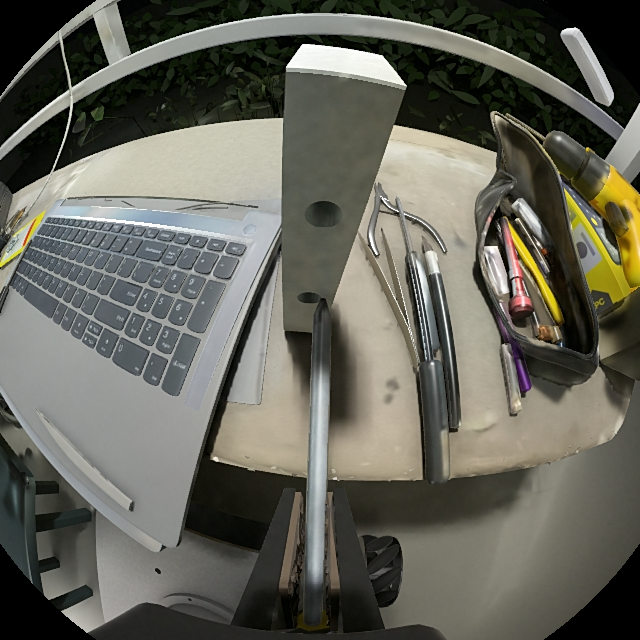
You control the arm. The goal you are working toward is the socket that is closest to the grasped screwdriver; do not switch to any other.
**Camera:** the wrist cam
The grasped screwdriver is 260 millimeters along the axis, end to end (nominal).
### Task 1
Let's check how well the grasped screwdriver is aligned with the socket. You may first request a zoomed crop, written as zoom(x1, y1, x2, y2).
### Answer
zoom(270, 260, 370, 360)
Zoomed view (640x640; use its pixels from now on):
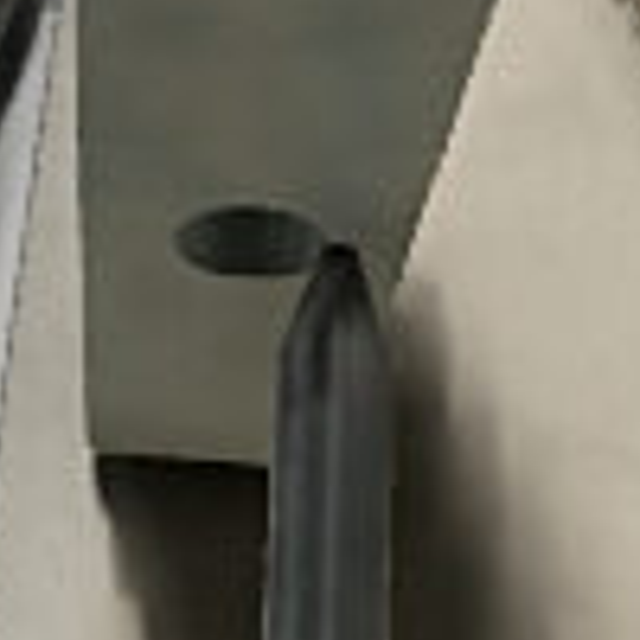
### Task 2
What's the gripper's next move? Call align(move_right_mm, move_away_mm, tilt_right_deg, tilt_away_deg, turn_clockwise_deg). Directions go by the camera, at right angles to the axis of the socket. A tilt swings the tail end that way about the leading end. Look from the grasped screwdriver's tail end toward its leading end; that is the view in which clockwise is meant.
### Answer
align(-6.0, 2.6, -1, 0, 0)
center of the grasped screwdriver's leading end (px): (337,241)
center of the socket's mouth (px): (250,244)
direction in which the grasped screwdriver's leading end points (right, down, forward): [0.03, -0.92, 0.39]
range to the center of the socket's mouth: 12.1 cm
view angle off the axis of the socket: 62°
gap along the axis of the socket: 0.8 mm
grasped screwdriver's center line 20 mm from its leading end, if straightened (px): (326,518)
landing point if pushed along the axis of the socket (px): (338,231)
